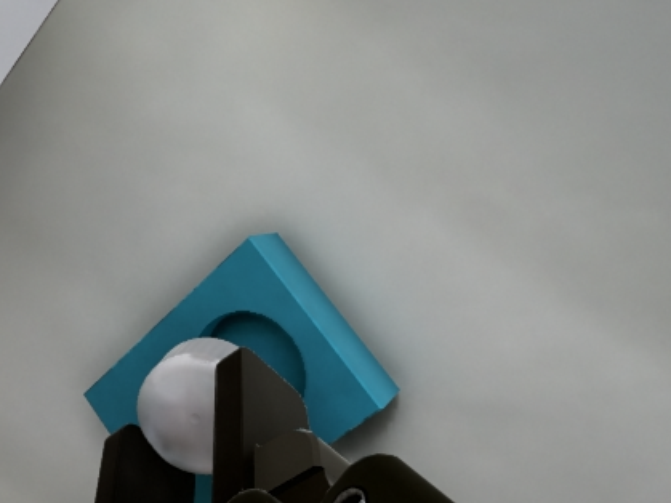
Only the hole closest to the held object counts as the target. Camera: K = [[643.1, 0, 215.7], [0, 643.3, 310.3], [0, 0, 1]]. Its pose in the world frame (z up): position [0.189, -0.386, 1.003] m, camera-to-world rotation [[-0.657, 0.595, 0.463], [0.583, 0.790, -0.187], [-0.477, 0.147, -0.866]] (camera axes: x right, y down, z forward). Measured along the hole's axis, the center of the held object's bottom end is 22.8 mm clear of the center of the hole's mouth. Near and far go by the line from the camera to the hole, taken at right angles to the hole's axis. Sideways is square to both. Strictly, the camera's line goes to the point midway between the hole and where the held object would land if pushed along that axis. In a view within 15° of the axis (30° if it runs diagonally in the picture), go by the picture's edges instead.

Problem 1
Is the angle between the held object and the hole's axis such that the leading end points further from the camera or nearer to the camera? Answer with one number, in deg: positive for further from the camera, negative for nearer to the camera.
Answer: +6

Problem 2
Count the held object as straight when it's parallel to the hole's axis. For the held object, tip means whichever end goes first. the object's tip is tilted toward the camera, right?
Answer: no

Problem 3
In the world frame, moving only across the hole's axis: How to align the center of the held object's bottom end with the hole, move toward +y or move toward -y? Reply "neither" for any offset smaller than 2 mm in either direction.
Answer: neither

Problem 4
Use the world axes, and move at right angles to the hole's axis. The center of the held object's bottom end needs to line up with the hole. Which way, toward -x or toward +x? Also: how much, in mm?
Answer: 2 mm +x

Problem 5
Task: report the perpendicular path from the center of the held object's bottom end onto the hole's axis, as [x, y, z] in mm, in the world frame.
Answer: [2.1, -1.1, 0.0]

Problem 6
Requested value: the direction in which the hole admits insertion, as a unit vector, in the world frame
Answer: [0.00, 0.00, -1.00]

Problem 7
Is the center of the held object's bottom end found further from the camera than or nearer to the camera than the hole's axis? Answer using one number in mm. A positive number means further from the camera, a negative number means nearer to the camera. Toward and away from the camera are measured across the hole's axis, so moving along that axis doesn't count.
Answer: -2

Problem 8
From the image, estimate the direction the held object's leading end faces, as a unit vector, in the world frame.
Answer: [0.07, -0.23, -0.97]
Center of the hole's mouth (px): x=245, y=373
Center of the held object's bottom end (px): x=211, y=395
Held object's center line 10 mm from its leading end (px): x=198, y=414
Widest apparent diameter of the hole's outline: 127 px
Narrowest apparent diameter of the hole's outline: 110 px
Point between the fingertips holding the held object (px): x=205, y=414
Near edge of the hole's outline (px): x=296, y=346
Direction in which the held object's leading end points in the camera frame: [0.28, -0.28, 0.92]
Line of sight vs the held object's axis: 29°
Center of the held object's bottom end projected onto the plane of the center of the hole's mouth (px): x=254, y=372
